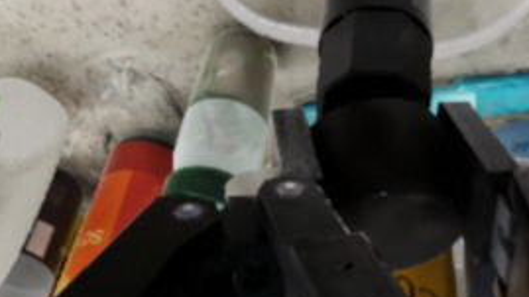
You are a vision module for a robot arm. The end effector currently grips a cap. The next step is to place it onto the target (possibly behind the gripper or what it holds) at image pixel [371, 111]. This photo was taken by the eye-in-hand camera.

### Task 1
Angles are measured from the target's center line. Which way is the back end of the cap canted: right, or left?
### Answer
It's canted right.
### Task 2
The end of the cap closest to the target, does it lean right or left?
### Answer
It leans left.
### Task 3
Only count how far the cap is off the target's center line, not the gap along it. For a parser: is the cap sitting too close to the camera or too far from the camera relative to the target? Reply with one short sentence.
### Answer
It is too far from the camera.
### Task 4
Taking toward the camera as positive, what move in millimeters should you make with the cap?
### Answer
2.2 mm
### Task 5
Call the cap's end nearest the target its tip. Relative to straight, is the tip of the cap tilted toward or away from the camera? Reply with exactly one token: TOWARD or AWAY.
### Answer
TOWARD
